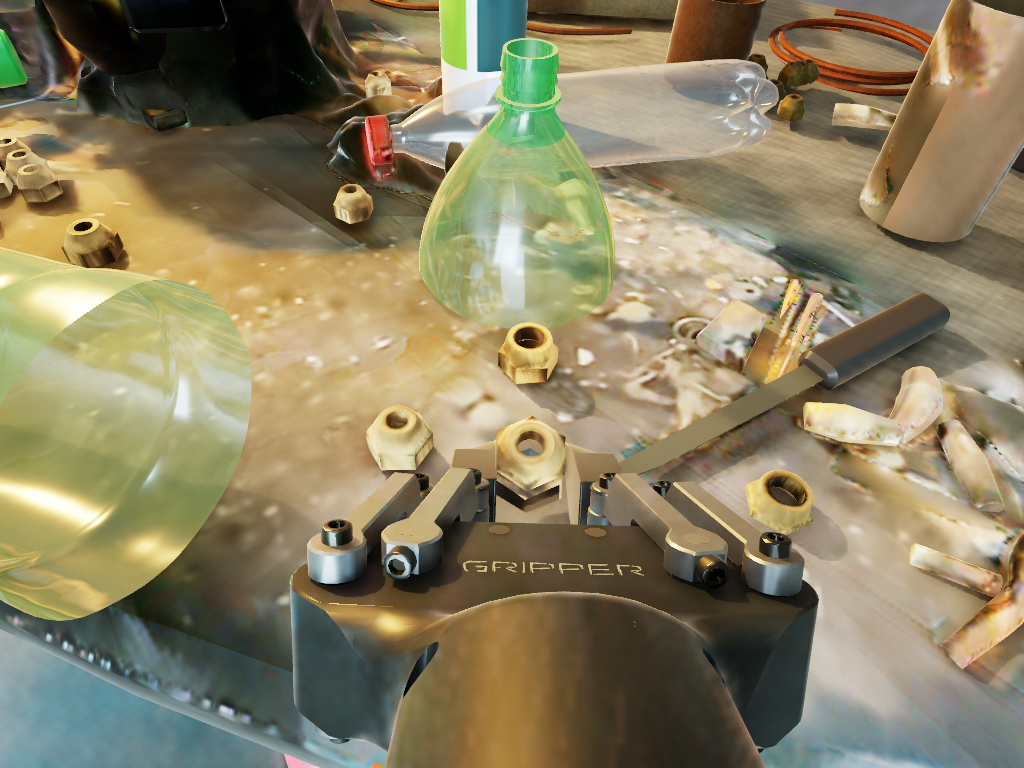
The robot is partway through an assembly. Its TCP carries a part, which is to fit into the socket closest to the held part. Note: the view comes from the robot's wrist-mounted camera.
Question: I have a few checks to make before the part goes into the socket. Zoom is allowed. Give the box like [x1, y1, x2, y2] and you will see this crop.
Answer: [440, 410, 600, 570]
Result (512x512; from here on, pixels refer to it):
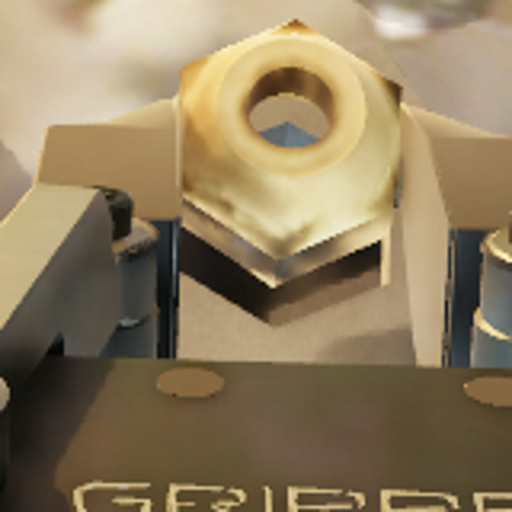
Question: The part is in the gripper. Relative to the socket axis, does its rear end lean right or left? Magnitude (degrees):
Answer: 1° right
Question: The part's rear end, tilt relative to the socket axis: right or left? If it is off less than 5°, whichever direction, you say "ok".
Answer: ok
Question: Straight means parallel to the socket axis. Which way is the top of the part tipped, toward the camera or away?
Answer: toward
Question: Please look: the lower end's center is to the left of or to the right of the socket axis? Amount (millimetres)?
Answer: 0.4 mm left
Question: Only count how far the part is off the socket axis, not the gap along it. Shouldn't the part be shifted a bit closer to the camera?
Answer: No
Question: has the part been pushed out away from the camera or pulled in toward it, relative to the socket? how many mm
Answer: pulled in toward the camera, 2.9 mm
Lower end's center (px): x=282, y=169
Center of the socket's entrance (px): x=281, y=220
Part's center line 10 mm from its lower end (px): x=287, y=136
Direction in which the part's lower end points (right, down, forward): [-0.03, 0.46, 0.89]
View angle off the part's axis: 21°
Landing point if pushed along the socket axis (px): x=275, y=241
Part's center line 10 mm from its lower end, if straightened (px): x=287, y=114
